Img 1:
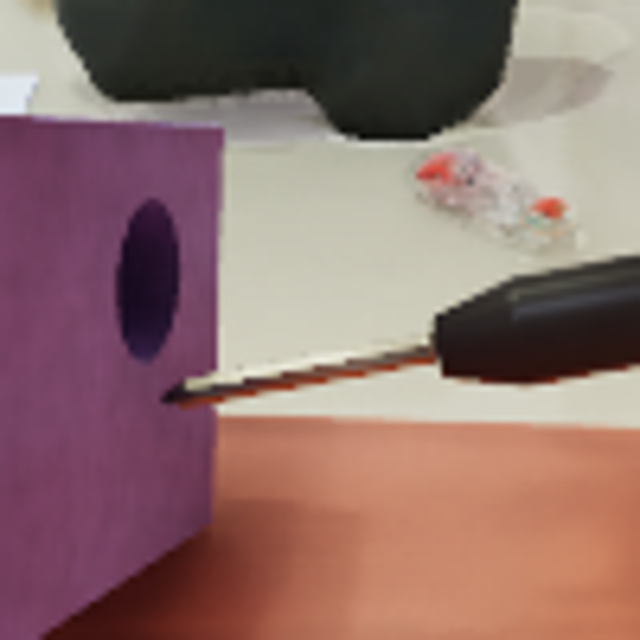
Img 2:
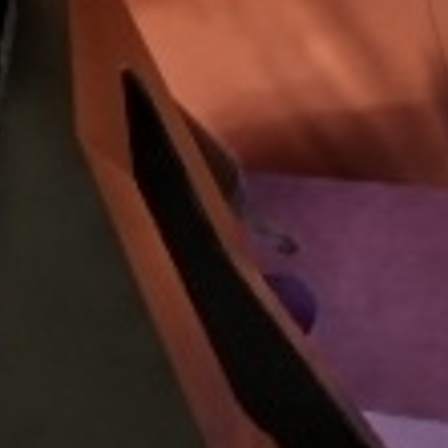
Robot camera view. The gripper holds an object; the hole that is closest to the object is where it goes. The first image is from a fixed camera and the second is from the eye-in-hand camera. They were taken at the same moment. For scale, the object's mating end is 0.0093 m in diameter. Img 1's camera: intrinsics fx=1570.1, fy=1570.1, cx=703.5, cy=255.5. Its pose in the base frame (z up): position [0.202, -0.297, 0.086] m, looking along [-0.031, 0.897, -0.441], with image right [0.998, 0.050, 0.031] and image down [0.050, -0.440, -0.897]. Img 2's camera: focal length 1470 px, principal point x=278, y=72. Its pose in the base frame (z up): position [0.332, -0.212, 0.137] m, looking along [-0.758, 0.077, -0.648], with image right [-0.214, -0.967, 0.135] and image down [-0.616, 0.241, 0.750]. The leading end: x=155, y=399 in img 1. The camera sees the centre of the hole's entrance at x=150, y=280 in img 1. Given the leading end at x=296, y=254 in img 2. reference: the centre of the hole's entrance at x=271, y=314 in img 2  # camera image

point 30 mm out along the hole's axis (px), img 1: x=523, y=299
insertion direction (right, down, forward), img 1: [-1.00, -0.05, 0.03]
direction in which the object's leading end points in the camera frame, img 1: [-0.98, 0.18, -0.10]
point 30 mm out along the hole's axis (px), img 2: x=219, y=196
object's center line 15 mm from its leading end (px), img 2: x=253, y=217
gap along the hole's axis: 0.14 cm
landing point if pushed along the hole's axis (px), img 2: x=298, y=259
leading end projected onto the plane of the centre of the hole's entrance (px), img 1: x=138, y=398
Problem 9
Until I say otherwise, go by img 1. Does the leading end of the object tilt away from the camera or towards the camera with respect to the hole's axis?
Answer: towards
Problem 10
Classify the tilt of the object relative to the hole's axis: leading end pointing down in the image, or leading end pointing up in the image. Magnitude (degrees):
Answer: 14° down
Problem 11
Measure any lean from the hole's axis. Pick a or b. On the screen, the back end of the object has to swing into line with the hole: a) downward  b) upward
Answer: a
